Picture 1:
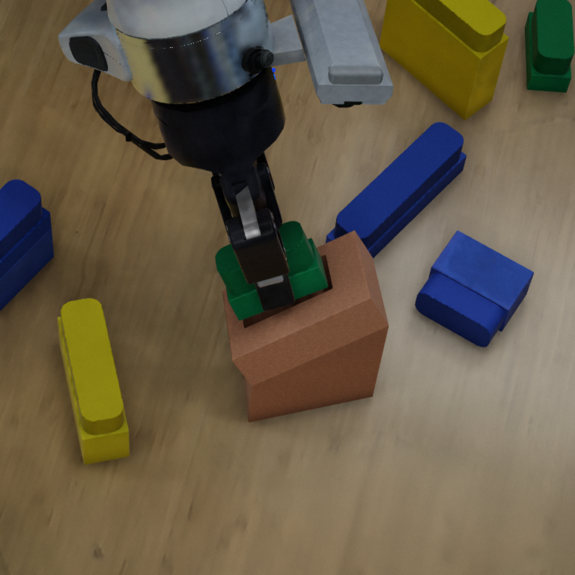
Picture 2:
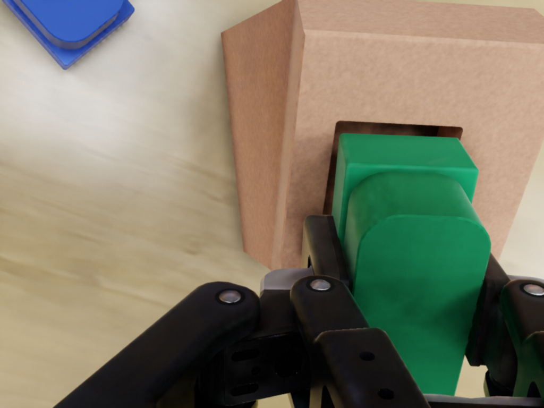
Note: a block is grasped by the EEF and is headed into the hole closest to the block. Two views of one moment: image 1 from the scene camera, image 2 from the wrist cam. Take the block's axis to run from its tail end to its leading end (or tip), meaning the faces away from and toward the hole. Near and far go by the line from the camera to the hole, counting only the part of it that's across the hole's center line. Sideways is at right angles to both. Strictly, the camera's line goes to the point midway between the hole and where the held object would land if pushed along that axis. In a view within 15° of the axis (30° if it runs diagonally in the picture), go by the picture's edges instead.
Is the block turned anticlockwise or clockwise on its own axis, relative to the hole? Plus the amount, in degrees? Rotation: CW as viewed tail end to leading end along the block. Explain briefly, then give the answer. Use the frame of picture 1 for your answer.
Across its leading end, its midline runs from [236, 306] to [324, 272]
Matched to the hole, that would run from [236, 305] to [325, 273]
So it's rolled about 2° anticlockwise
=> anticlockwise, 2°
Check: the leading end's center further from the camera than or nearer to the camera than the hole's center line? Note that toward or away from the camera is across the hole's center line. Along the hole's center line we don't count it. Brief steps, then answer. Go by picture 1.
Picture 1: leading end at [280, 289], hole at [285, 291]
Picture 2: leading end at [384, 238], hole at [378, 224]
Let g be the gap along the axis, d the offset away from picture 1's camera, and s the offset to the right in picture 1
s ≈ -1.7 mm
In picture 1 it looks 3.0 mm out along the axis: 0.76 g + 0.65 d = 3.0
In picture 2 it looks 0.5 mm across the axis (right is positive): -1.0 d + 0.08 s = 0.5
Solving: g = 4.5 mm, d = -0.6 mm
=> nearer
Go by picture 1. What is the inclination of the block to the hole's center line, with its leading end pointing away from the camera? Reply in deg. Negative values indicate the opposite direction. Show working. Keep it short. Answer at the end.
If it were straight, the block would be seen about 50° from end-on
It's seen about 51° from end-on
Its tail end leans 51 - 50 = 1° further from the camera, so its leading end points nearer to the camera
=> -1
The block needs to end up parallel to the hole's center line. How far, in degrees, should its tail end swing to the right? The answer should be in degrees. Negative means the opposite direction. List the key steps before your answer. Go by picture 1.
Leading end at [280, 289]
10 mm back along its center line: [274, 278]
If it were straight, that would be at [273, 279]
The difference has a component of 1.8 px to the right
At about 1.54 px/mm, that's 1.8 / 1.54 = 1.2 mm
Its tail end leans asin(1.2 / 10) = 7° that way, so its leading end points to the left
=> -7
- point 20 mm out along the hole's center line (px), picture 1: [271, 272]
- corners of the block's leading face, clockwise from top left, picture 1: [233, 291], [321, 257], [328, 287], [238, 321]
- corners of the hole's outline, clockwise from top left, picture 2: [336, 120], [463, 127], [412, 307], [309, 304]
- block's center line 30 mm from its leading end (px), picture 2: [402, 304]
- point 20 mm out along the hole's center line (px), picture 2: [391, 271]
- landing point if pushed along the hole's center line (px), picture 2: [381, 228]
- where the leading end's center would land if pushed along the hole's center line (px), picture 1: [283, 293]
